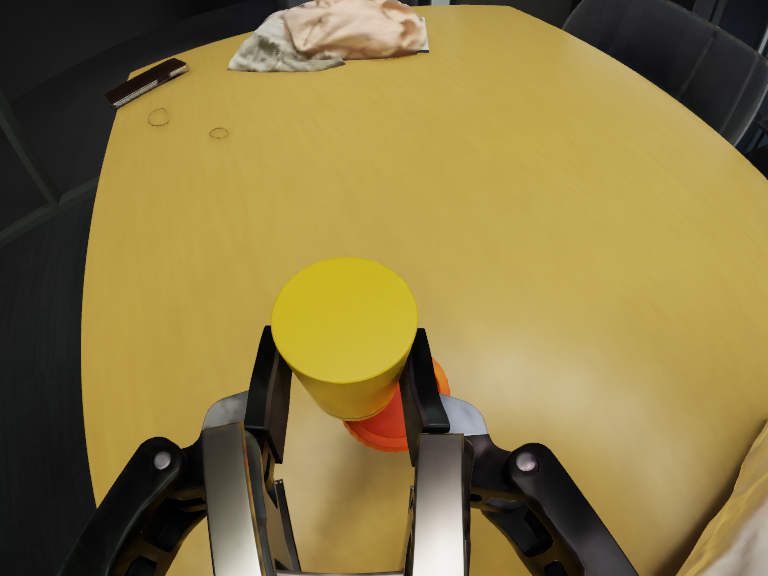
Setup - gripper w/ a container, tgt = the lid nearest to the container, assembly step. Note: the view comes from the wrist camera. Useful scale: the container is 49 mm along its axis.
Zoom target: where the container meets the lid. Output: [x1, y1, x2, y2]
[240, 280, 510, 550]
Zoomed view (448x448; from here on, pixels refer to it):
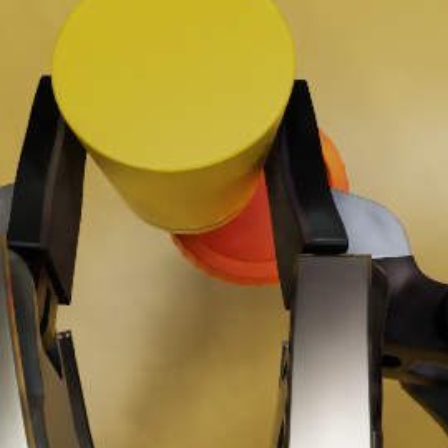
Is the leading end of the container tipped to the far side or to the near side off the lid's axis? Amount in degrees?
near side, 1 deg
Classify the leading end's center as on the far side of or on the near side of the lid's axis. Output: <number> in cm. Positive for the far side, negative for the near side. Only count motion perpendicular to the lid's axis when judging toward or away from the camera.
0.17
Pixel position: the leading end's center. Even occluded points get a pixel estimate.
x=186, y=165
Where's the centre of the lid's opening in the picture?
x=255, y=186
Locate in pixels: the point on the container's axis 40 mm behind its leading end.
x=175, y=81
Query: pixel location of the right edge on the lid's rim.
x=331, y=181
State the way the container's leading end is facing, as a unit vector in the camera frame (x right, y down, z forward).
[-0.02, 0.59, 0.81]
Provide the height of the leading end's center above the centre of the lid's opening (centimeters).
1.37 cm
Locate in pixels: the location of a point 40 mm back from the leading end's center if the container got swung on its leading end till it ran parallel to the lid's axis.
x=171, y=86
